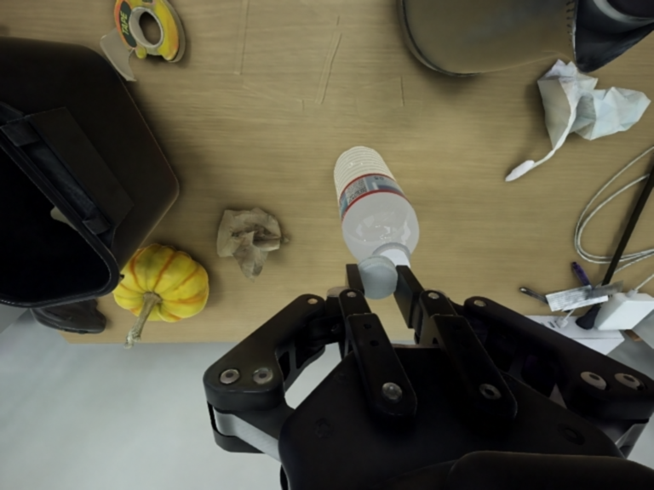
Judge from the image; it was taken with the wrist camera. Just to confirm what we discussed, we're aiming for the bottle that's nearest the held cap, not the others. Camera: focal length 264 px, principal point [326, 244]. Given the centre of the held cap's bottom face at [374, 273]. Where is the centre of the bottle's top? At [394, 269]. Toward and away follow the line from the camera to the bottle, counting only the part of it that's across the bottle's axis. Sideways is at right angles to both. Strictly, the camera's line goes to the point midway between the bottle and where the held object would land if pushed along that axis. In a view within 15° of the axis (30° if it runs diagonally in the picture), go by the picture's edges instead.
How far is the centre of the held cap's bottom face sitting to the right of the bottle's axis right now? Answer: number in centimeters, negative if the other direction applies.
-1.32

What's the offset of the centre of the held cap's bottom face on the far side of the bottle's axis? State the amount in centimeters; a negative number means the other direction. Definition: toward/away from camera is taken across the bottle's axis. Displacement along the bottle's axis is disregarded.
-1.01

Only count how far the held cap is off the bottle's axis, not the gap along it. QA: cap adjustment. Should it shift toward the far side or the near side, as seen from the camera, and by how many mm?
Far side, 10.1 mm

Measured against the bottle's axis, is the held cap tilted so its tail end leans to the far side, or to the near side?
Near side

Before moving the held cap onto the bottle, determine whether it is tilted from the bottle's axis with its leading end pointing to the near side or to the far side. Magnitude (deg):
11° to the far side
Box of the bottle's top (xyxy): [378, 257, 410, 280]
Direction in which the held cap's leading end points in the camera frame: [0.02, -0.43, 0.90]
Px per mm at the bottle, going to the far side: 1.0
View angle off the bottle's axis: 45°
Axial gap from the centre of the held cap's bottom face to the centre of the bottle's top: 0.88 cm
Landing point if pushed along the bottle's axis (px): [372, 264]
